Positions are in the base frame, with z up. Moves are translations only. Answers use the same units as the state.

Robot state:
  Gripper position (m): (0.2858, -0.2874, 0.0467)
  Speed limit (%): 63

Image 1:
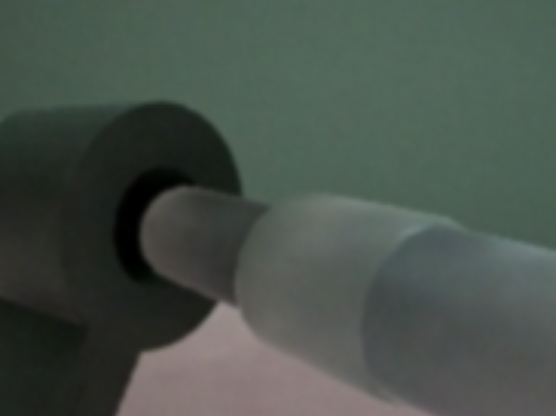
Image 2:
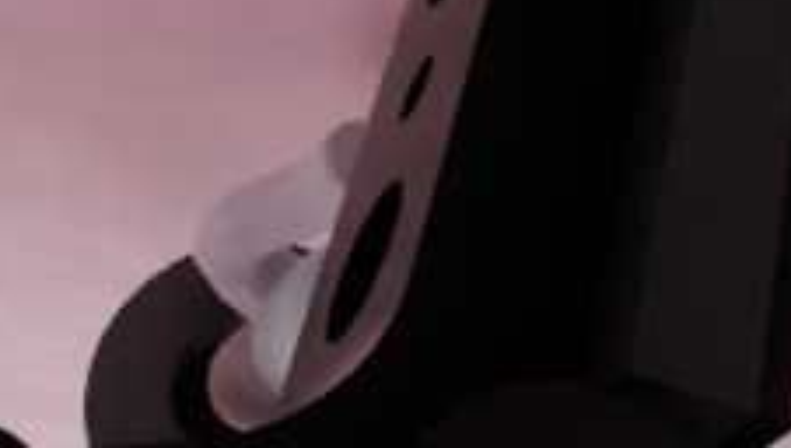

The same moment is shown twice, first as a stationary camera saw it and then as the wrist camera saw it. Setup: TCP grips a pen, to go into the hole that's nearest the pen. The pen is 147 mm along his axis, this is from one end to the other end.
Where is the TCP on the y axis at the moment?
-0.2874 m
